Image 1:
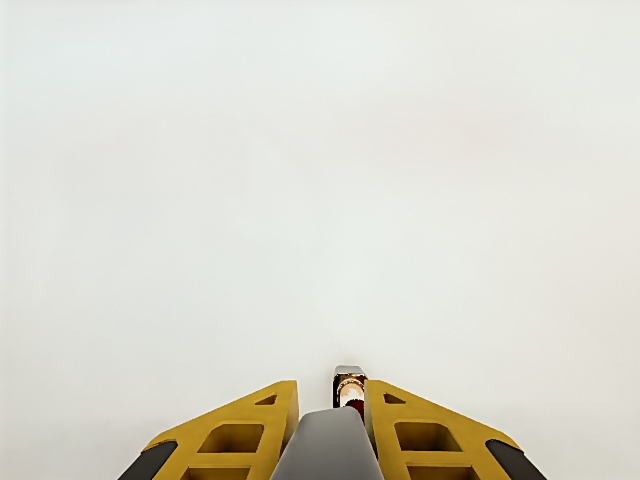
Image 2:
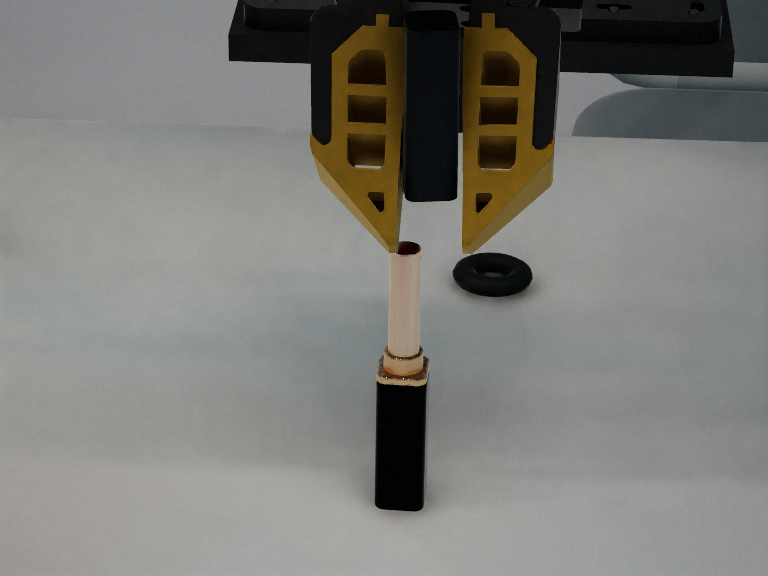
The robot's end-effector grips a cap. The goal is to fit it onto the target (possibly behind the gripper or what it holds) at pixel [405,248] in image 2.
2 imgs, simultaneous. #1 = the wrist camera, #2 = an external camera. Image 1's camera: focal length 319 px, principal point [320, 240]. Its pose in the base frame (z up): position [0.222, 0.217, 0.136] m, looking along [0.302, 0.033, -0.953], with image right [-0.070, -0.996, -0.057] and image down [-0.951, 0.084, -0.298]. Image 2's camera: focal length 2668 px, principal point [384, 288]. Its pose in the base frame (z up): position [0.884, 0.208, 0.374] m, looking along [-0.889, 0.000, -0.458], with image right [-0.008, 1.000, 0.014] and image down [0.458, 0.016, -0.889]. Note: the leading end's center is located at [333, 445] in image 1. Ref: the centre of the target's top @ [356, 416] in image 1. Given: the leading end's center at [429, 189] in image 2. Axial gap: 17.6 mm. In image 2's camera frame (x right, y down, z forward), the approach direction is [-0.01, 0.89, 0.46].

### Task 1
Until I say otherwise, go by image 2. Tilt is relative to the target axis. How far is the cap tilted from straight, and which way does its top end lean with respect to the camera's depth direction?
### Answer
2 degrees, top end toward the camera

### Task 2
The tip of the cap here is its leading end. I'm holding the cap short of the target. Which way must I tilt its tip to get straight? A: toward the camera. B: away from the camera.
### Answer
A

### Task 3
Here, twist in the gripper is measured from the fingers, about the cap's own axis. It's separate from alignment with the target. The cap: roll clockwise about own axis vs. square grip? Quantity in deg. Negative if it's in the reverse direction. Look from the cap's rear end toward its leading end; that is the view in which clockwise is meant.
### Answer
-9

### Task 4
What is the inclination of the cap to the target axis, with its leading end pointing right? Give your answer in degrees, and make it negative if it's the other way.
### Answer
1

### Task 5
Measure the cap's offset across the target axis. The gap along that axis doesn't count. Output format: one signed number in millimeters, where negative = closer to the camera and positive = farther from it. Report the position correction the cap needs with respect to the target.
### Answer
-2.0
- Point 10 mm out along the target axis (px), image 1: [358, 425]
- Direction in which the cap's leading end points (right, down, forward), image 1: [0.05, 0.33, 0.94]
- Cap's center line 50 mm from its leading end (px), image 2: [431, 26]
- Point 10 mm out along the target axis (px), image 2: [406, 216]
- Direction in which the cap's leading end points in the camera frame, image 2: [0.00, 0.87, 0.48]
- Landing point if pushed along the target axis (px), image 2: [428, 245]
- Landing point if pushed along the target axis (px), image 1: [334, 425]

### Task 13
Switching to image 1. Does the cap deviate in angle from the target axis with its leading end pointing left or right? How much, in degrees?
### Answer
Left, 1 degree
